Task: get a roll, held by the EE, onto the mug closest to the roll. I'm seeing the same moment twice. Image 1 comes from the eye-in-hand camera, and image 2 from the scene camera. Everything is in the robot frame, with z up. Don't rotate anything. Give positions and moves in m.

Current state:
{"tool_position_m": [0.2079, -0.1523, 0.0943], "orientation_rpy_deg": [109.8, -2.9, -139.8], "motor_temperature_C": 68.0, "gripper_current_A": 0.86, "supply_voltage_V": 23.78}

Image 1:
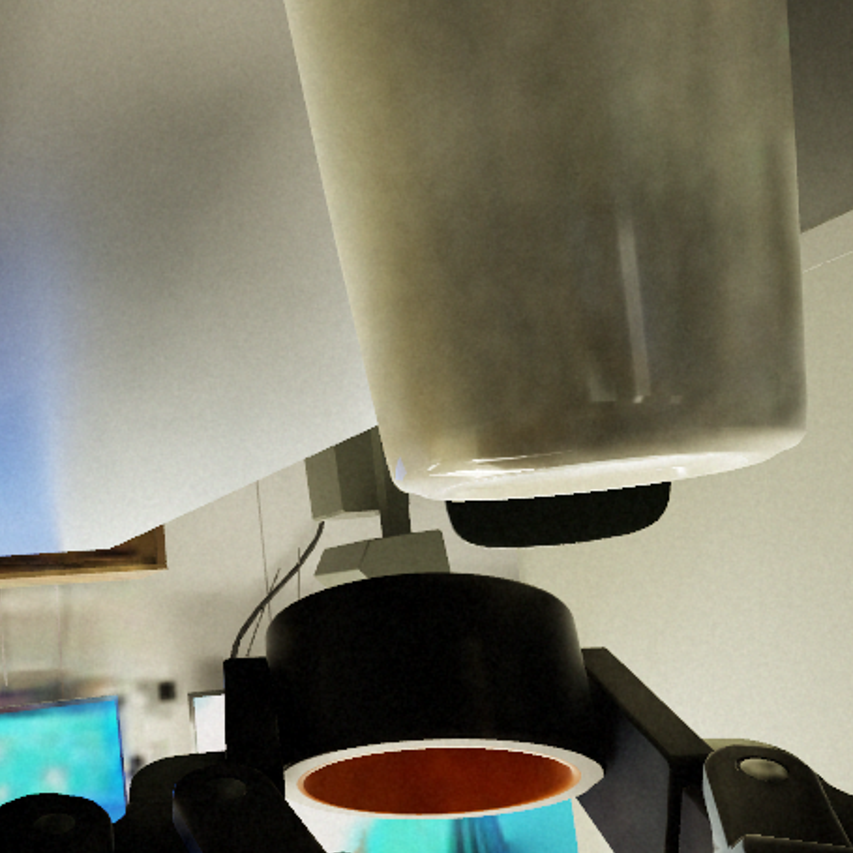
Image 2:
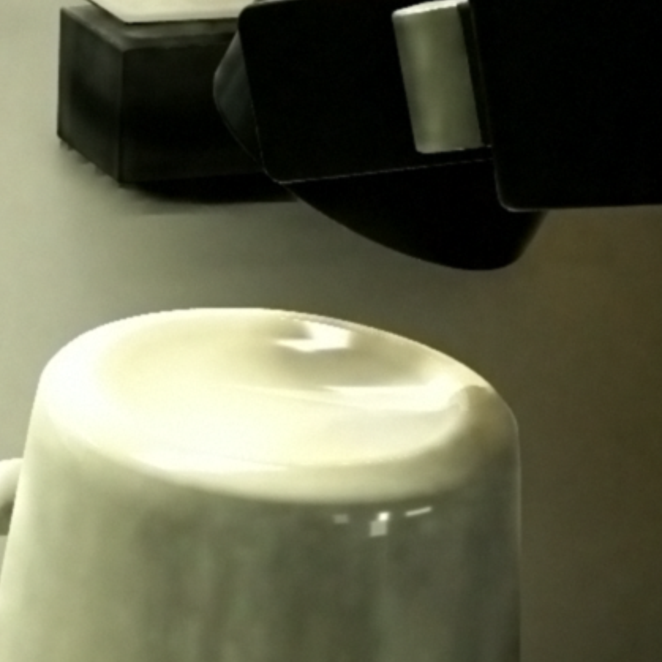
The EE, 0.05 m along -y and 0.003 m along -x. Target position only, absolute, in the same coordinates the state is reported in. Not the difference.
[0.2049, -0.2023, 0.0943]
